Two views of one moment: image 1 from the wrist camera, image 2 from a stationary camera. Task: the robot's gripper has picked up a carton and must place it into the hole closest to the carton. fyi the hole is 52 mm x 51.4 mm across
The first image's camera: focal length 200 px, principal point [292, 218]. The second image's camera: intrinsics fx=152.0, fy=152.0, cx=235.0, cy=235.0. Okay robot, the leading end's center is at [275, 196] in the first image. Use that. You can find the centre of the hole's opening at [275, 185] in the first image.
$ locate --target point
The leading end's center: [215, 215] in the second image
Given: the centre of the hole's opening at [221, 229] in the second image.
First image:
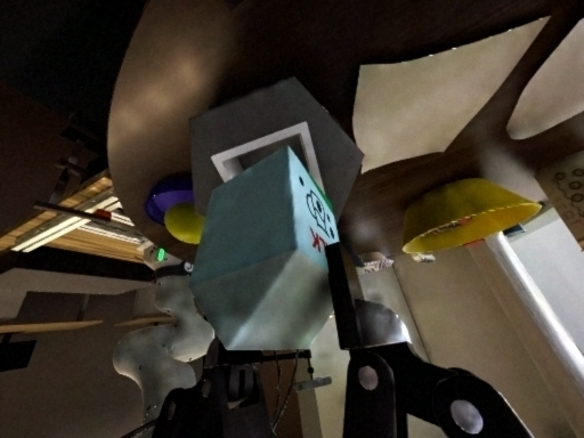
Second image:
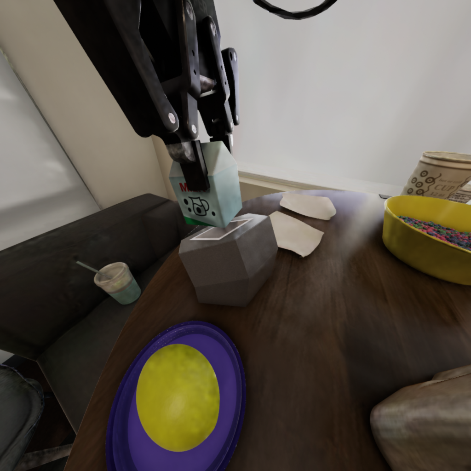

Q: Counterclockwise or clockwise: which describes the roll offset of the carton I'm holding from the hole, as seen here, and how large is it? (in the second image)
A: Counterclockwise, 14.9°.
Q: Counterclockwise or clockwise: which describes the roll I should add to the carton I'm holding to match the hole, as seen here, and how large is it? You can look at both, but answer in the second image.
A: Clockwise, 14.9°.
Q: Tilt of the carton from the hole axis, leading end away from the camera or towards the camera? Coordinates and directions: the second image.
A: away
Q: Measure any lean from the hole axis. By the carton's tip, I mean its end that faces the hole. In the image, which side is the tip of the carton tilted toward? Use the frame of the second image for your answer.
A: Left
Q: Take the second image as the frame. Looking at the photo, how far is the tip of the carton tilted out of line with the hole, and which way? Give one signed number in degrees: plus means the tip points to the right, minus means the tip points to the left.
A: -6.2°
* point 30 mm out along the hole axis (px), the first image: [275, 208]
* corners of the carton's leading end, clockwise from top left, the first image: [211, 188], [288, 143], [331, 202], [267, 229]
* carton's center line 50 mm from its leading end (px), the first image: [277, 279]
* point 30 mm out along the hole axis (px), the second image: [212, 205]
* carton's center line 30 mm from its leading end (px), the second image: [209, 191]
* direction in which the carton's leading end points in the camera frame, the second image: [0.15, 0.81, 0.57]
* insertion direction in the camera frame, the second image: [0.32, 0.90, 0.28]
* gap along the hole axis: 17.4 mm
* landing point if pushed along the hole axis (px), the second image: [220, 229]
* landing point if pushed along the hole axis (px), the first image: [275, 184]
